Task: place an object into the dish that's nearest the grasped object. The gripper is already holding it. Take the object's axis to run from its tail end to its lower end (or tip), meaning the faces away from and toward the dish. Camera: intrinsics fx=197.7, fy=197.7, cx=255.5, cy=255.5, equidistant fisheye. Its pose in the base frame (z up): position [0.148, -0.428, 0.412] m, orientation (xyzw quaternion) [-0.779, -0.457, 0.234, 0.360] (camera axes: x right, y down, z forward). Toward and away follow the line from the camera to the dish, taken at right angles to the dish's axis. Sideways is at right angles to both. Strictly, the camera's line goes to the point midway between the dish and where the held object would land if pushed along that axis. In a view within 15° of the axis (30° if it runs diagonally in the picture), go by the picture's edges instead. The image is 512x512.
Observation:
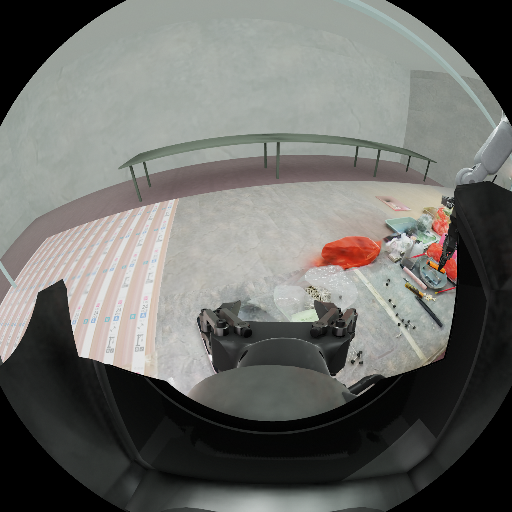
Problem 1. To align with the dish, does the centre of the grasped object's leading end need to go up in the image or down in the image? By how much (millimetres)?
Unclear from this view: somewhere between 1 mm up and 16 mm down. A closer look or another angle would help.

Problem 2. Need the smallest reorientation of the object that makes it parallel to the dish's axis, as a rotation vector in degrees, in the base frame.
[0, 0, 0]

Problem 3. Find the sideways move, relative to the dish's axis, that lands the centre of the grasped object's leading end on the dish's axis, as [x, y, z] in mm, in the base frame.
[1.2, 0.7, 0.0]

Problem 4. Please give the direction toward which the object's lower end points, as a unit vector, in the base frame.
[0.00, 0.01, -1.00]

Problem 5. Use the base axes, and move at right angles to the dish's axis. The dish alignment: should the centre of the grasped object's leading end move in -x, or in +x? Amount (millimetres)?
Can't tell exactly from this view: somewhere between 2 mm -x and 14 mm +x. A closer look or another angle would help.

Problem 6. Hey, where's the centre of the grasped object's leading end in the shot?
(435, 267)

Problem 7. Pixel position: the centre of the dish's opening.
(432, 271)

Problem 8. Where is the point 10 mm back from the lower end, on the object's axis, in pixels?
(436, 265)

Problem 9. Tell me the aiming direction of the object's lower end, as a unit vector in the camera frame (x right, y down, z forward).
[0.04, 0.77, 0.64]

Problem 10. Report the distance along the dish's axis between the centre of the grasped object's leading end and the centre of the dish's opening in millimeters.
Unclear at this size: about 0 to 29 mm. A closer look would settle it.

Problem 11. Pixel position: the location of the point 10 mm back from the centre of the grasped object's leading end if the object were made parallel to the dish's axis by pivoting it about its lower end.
(436, 265)
